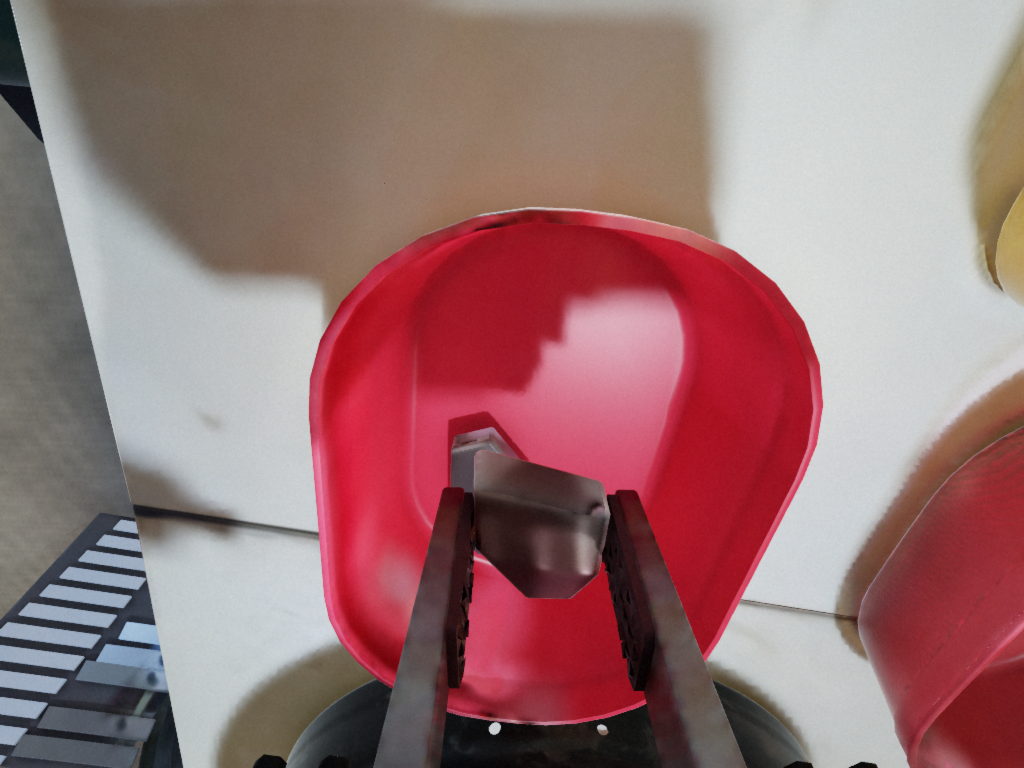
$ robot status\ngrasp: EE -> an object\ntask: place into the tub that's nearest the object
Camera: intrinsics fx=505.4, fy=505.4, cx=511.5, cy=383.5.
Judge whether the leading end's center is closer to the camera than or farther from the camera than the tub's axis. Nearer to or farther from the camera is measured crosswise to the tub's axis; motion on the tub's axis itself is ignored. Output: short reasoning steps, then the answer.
Leading end at (538, 512), tub at (539, 545)
Gap along the axis ≈ 10.7 mm
Pushed straight in, it lands at (537, 486)
Its miss has a component of 58.7 px closer to the camera
Scale that way ≈ 2.56 px/mm
Offset = 58.7 / 2.56 = 22.9 mm
Answer: Closer
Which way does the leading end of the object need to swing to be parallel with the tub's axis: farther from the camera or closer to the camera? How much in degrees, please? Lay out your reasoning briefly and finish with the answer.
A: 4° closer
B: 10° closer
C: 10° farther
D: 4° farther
Leading end at (538, 512)
10 mm back along its center line: (539, 545)
If it were straight, that would be at (538, 541)
The difference has a component of 5.1 px farther from the camera
At about 2.94 px/mm, that's 5.1 / 2.94 = 1.7 mm
Its back end leans asin(1.7 / 10) = 10° that way, so its leading end points closer to the camera
Answer: C
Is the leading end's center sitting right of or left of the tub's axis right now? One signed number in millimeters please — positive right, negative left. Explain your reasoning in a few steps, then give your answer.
Leading end at (538, 512), tub at (539, 545)
Gap along the axis ≈ 10.7 mm
Pushed straight in, it lands at (537, 486)
Its miss has a component of 0.4 px left
Scale that way ≈ 3.41 px/mm
Offset = 0.4 / 3.41 = 0.1 mm
Answer: -0.1
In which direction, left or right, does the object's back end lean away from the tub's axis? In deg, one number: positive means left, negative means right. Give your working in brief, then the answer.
Leading end at (538, 512)
10 mm back along its center line: (539, 545)
If it were straight, that would be at (538, 541)
The difference has a component of 0.1 px right
At about 4.03 px/mm, that's 0.1 / 4.03 = 0.0 mm
Its back end leans asin(0.0 / 10) = 0° that way
Answer: 0
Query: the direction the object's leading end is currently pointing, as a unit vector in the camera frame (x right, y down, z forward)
[0.02, -0.62, 0.78]
